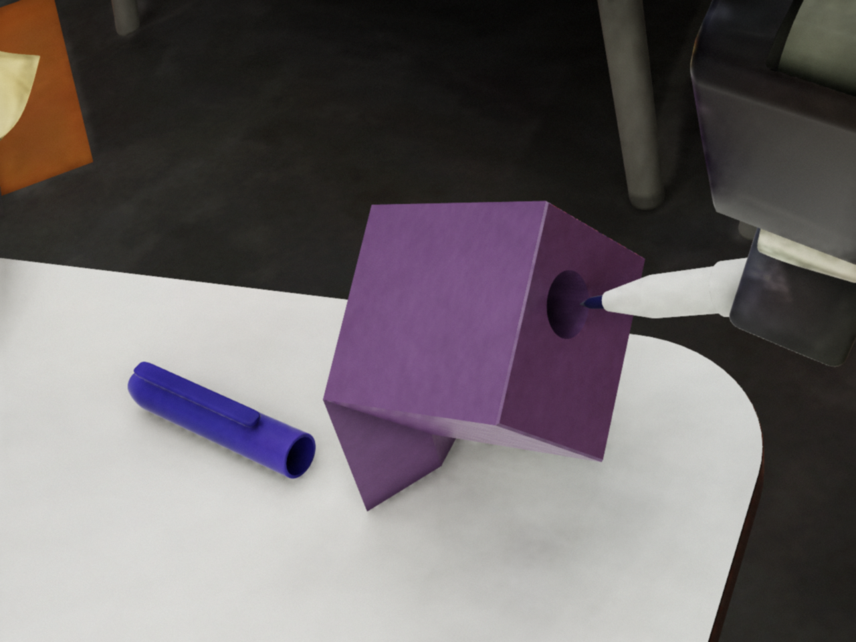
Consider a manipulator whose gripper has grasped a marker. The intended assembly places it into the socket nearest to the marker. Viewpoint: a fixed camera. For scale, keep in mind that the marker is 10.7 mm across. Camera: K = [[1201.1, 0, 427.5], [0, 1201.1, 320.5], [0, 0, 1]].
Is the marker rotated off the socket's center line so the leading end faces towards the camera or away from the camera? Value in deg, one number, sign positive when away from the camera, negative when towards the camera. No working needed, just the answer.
-1.1
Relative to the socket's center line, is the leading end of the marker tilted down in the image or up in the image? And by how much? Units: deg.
Down, 7.5°
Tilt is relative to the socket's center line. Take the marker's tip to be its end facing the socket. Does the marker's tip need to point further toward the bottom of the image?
No
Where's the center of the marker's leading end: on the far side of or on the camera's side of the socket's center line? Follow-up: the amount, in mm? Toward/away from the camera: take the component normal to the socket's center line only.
Camera's side, 0.2 mm
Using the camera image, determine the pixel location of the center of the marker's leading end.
[579, 304]
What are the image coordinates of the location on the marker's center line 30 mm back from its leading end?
[706, 290]
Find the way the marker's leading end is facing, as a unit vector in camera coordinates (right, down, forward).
[-0.73, 0.08, 0.68]
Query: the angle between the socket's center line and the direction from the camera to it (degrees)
52.5°
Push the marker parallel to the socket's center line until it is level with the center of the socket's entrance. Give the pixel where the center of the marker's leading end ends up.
[567, 303]
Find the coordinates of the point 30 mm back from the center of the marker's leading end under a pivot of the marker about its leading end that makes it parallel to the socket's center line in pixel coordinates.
[704, 311]
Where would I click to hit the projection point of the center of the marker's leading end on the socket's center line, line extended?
[579, 305]
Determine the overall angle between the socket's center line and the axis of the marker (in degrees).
7.6°
